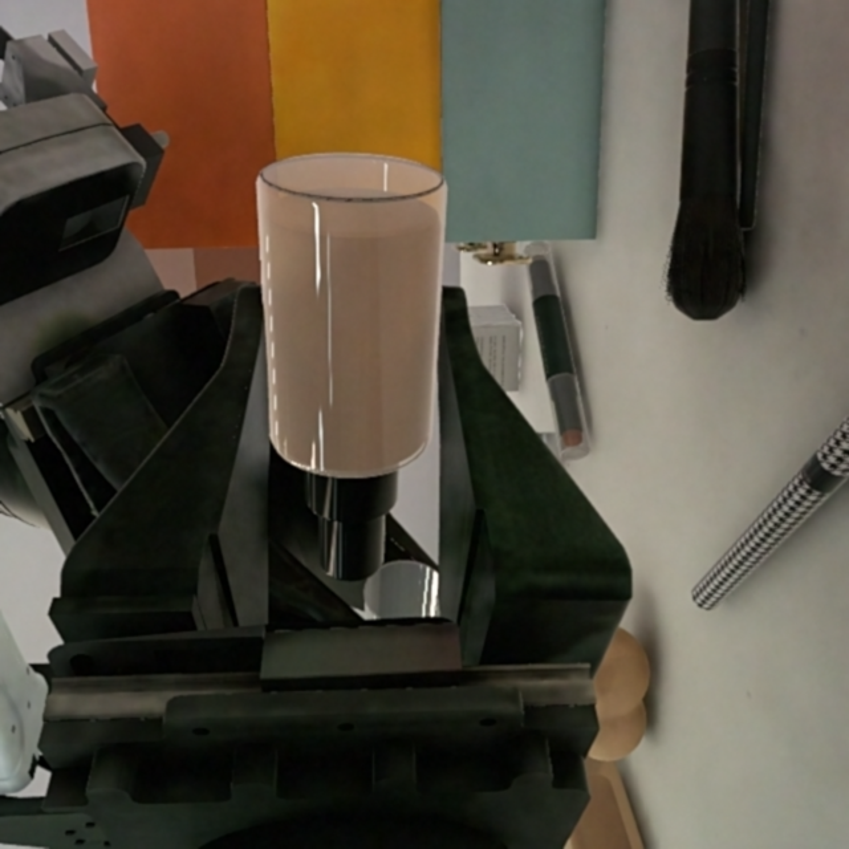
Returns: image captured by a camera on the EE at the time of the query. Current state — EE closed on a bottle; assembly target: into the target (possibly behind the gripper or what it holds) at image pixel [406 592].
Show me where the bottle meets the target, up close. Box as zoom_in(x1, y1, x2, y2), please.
zoom_in(190, 320, 520, 650)
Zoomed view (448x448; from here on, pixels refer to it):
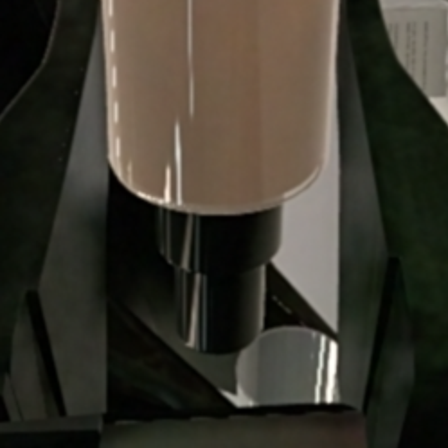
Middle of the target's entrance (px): (293,370)
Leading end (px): (219,330)
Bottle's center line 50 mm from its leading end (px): (220,93)
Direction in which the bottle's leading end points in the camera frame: [-0.05, 0.86, 0.50]
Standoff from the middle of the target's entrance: 12.5 mm
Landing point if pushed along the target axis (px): (217,372)
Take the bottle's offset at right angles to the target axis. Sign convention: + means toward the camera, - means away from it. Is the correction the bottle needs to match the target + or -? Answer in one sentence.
The correction is -.
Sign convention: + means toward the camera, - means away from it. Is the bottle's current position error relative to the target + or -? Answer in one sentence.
The error is +.
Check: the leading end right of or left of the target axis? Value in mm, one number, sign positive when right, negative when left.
-14.8
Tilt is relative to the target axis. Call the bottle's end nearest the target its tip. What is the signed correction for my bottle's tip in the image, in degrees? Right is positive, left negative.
-2°
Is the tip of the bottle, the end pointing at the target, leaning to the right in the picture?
Yes
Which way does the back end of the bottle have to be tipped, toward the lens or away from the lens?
Toward the lens
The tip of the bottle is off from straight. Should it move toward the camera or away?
away
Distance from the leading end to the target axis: 14.9 mm
